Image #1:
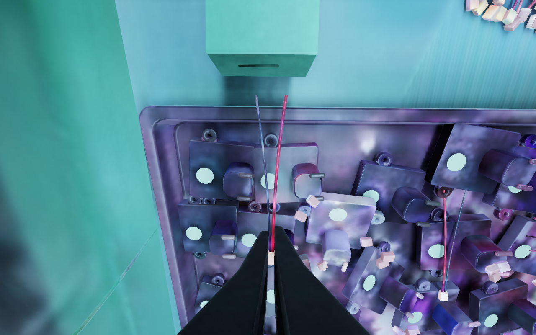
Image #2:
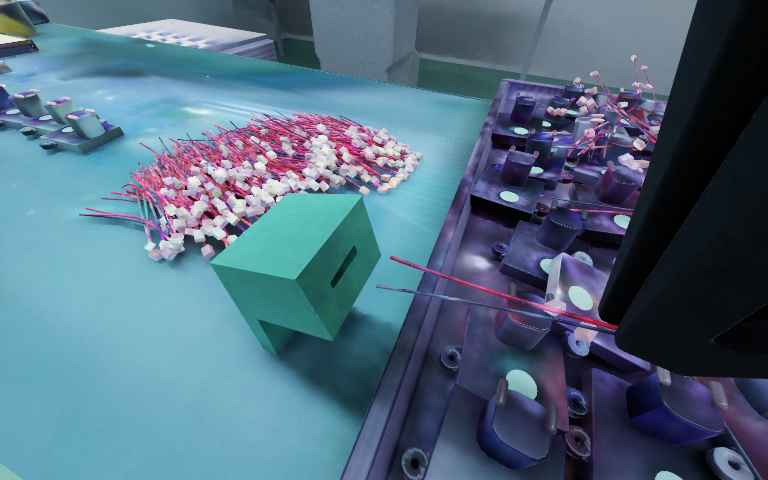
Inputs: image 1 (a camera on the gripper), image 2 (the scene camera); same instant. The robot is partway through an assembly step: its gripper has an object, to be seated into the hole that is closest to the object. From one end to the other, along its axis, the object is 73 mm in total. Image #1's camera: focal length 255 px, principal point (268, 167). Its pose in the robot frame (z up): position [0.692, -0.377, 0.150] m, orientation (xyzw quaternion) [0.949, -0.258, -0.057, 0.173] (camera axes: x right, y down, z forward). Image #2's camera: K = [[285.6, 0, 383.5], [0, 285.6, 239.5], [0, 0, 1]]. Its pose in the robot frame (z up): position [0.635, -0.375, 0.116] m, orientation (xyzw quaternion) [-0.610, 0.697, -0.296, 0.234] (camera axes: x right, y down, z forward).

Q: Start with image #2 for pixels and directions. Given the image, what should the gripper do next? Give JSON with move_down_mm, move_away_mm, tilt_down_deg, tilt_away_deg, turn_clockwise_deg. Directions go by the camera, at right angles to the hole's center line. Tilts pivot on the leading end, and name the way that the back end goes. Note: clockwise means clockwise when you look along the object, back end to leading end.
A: {"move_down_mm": 0.4, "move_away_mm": -6.9, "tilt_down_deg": -6, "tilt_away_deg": -8, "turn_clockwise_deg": 0}
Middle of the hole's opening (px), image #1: (258, 65)
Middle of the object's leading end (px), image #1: (271, 95)
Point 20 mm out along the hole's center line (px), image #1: (257, 122)
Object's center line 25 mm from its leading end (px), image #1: (270, 159)
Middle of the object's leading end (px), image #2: (383, 270)
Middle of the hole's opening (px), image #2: (344, 266)
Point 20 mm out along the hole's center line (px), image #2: (409, 276)
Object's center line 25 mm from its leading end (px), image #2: (470, 294)
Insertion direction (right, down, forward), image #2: [-0.89, -0.09, 0.44]
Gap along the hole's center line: 9.1 mm
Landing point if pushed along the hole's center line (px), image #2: (357, 266)
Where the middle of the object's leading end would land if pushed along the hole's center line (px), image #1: (271, 70)
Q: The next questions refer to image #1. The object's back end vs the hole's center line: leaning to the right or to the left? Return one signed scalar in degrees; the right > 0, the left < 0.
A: 1
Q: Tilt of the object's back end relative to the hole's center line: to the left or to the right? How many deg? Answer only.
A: 1° right
